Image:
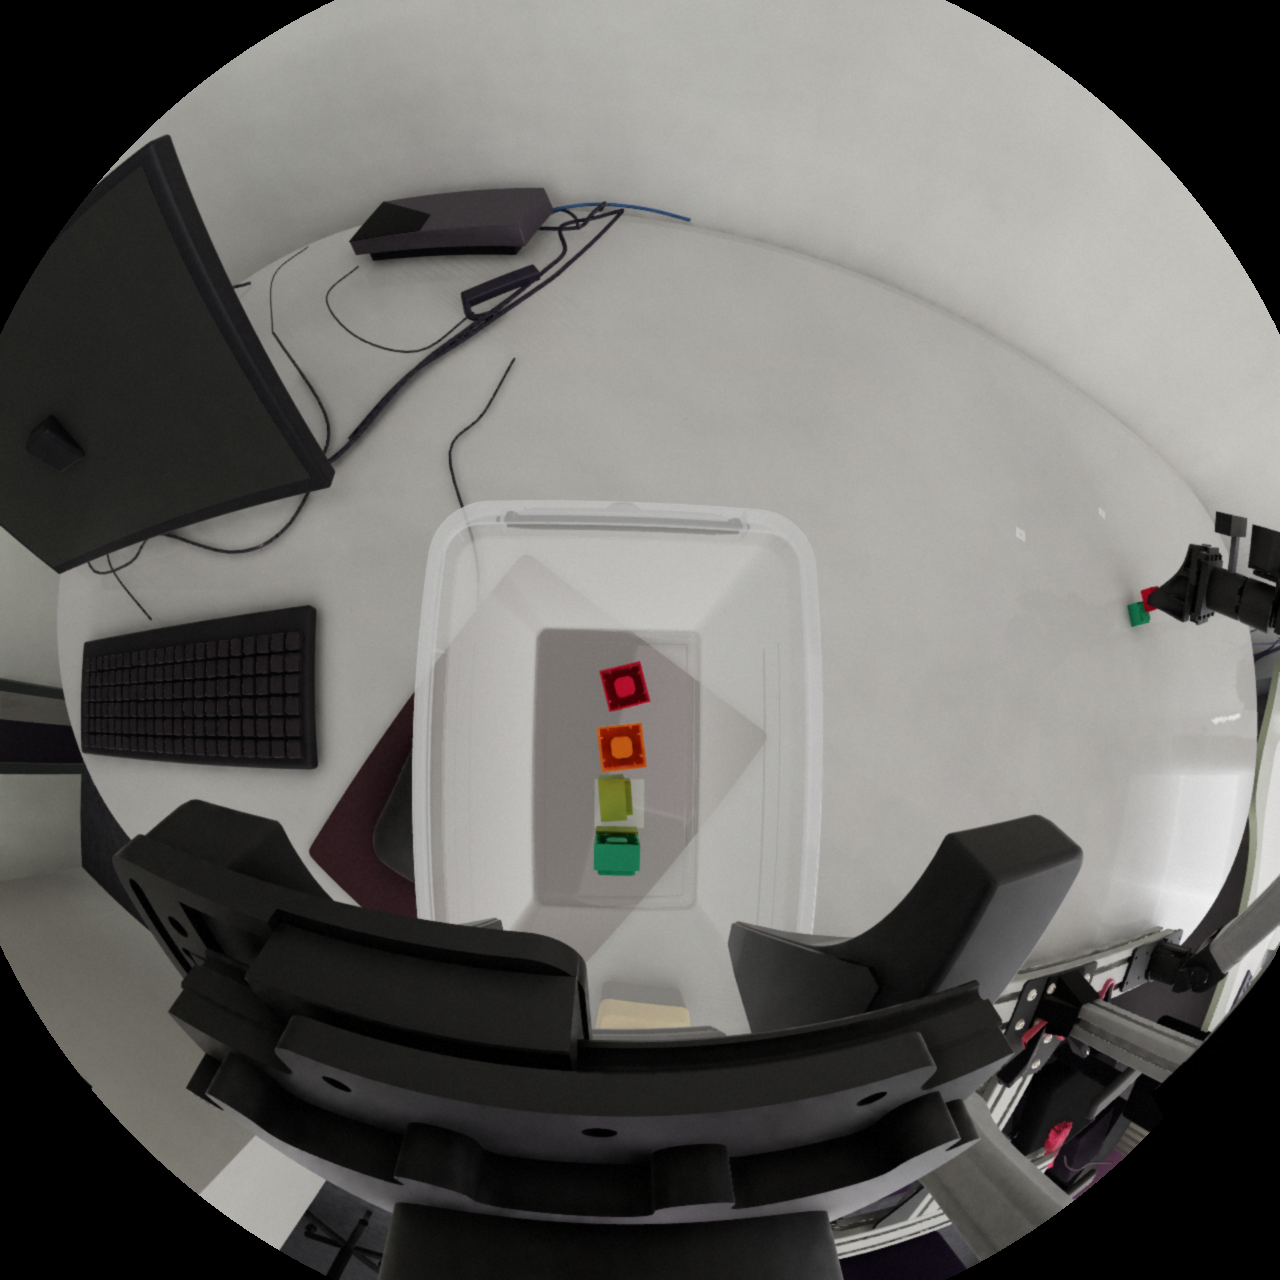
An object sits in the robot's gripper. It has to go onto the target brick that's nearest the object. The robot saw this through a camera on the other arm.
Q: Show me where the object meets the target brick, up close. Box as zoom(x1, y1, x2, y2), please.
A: zoom(1100, 560, 1200, 660)
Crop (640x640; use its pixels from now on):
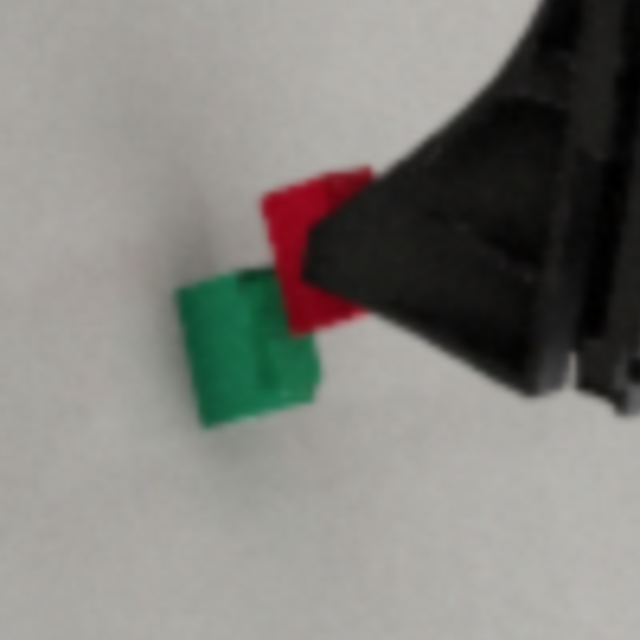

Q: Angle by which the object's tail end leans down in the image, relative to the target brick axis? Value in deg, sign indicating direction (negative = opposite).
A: -1

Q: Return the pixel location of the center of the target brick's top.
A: [292, 332]

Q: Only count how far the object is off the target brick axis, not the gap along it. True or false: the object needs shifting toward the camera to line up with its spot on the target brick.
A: True

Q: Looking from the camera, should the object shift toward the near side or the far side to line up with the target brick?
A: Near side

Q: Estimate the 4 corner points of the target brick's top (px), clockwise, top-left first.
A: [257, 276], [302, 269], [326, 386], [282, 396]

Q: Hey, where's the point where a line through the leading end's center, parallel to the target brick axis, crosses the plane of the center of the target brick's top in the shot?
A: [296, 263]

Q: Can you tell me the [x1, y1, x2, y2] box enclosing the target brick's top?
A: [257, 269, 326, 396]

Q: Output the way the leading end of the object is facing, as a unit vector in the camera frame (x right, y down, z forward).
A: [-0.04, 0.19, 0.98]

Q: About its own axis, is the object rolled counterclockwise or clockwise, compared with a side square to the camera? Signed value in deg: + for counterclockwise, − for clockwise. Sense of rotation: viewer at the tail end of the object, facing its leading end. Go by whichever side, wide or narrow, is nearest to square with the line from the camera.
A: -3

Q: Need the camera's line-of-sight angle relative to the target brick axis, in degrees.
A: 63°

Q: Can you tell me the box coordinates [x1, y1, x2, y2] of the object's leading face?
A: [258, 188, 343, 337]

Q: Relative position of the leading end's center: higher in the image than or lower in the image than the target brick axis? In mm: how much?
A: Higher, 14.4 mm

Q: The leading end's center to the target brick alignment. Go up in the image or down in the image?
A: Down
